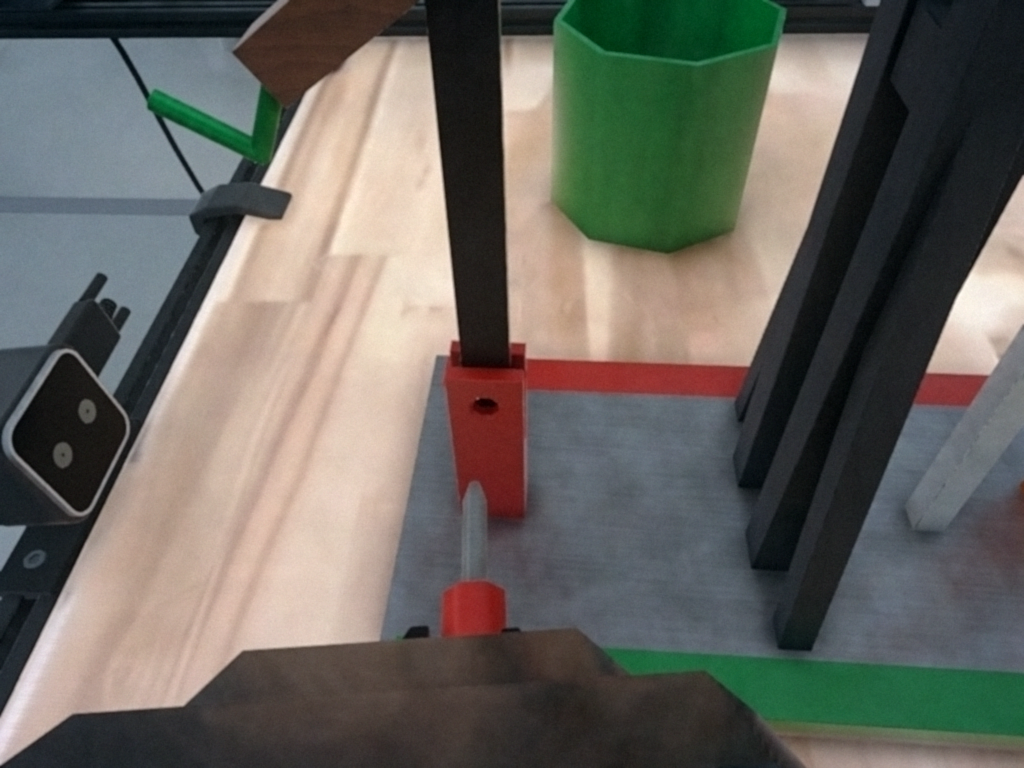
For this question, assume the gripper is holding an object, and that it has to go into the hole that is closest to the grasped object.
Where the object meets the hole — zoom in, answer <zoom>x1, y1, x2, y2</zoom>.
<zoom>320, 290, 620, 590</zoom>
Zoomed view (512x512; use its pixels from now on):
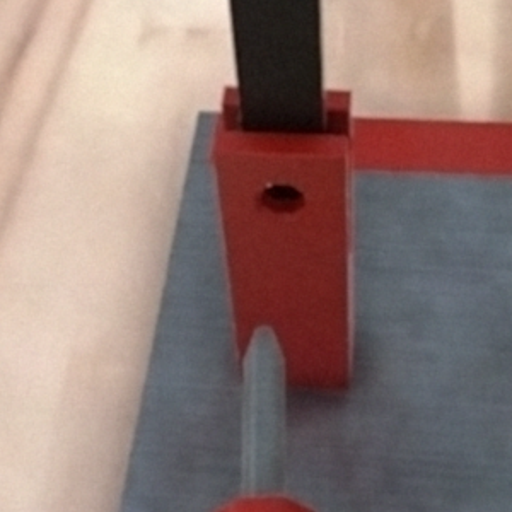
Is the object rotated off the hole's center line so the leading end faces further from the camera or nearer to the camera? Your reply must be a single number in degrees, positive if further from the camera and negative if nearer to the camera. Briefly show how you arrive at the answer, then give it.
If it were straight, the object would be seen about 55° from end-on
It's seen about 51° from end-on
Its tail end leans 55 - 51 = 4° nearer to the camera, so its leading end points further from the camera
Answer: 4
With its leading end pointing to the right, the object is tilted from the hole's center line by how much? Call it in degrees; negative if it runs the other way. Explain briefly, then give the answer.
Leading end at [264, 329]
20 mm back along its center line: [264, 441]
If it were straight, that would be at [249, 445]
The difference has a component of 14.1 px to the right
At about 7.09 px/mm, that's 14.1 / 7.09 = 2.0 mm
Its tail end leans asin(2.0 / 20) = 6° that way, so its leading end points to the left
Answer: -6
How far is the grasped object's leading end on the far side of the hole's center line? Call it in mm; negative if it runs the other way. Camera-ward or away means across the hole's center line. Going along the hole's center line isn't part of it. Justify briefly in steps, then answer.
Leading end at [264, 329], hole at [282, 203]
Gap along the axis ≈ 28.3 mm
Pushed straight in, it lands at [281, 190]
Its miss has a component of 12.3 px nearer to the camera
Scale that way ≈ 3.89 px/mm
Offset = 12.3 / 3.89 = 3.2 mm
Answer: -3.2
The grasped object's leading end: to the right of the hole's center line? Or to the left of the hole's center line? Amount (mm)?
0.4 mm left
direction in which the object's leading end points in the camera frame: [-0.04, -0.69, 0.72]
